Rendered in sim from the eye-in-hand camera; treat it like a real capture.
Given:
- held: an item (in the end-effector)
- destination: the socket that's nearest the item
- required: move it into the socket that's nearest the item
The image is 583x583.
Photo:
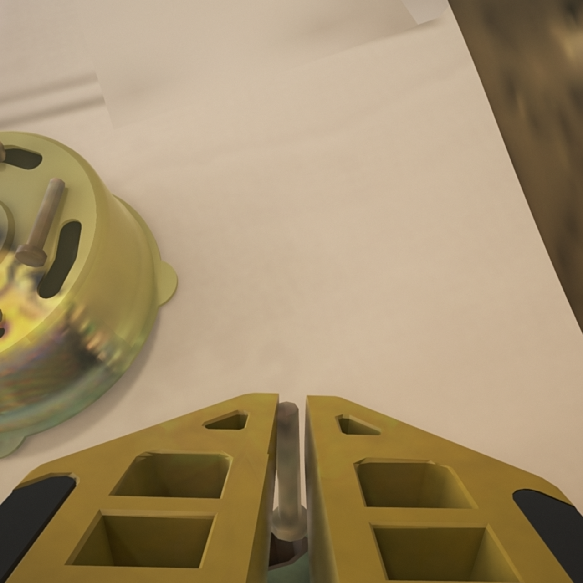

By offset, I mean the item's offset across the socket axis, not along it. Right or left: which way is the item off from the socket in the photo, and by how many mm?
Right, 3.7 mm

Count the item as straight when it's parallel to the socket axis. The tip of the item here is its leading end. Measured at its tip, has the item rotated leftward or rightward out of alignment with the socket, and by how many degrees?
Leftward, 5°

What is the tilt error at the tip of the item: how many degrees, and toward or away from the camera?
18° away from the camera

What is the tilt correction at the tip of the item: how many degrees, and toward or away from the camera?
18° toward the camera

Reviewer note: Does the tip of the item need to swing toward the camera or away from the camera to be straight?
The tip needs to swing 18° toward the camera.
